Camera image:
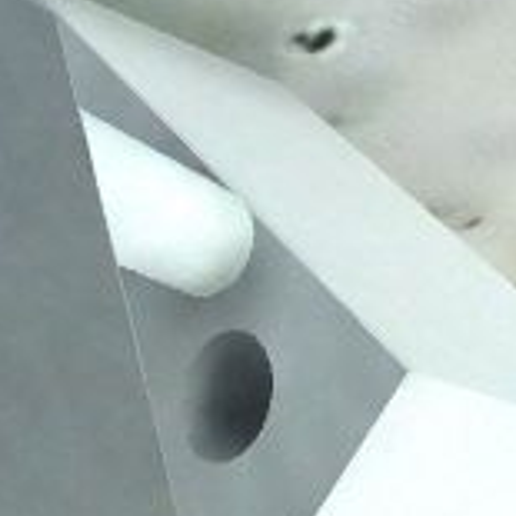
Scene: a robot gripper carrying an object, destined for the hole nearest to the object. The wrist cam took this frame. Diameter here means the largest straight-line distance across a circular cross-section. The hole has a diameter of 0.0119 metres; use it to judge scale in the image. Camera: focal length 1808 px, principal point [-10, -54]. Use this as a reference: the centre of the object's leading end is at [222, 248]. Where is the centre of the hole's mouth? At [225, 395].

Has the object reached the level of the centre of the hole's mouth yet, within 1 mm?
yes
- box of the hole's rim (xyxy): [179, 329, 272, 463]
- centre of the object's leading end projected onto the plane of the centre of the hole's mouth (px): [224, 249]
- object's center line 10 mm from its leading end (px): [144, 212]
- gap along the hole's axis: 0 mm
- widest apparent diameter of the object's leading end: 107 px
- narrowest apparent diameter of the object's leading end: 70 px
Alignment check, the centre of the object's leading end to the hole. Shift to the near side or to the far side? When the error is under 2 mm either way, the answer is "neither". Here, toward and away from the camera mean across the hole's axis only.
near side
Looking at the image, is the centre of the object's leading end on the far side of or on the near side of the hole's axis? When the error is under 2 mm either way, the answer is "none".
far side
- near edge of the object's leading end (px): [257, 258]
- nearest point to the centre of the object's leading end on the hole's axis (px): [222, 394]
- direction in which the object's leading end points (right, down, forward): [0.76, 0.42, 0.50]
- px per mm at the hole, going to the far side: 7.6
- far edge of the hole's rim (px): [184, 379]
